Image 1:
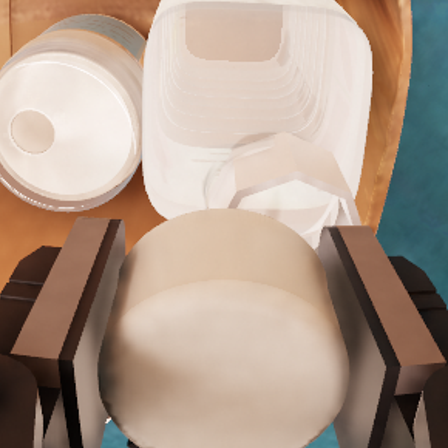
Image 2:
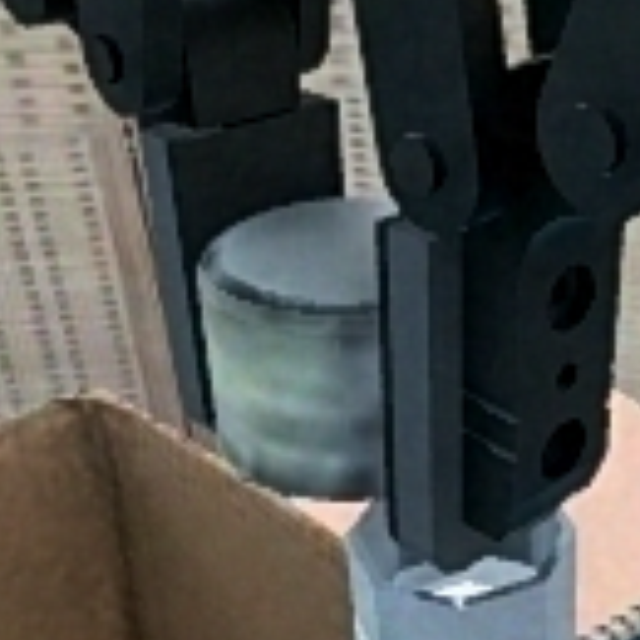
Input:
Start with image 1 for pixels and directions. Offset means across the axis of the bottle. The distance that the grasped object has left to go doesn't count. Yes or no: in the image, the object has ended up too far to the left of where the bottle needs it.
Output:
Yes

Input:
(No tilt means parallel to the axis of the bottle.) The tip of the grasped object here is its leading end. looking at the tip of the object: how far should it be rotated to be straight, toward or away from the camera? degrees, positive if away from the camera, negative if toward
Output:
-3°

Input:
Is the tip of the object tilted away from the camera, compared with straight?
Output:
Yes

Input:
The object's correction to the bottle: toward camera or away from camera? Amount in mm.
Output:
Toward camera, 2 mm.

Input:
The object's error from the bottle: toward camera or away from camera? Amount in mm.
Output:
Away from camera, 2 mm.
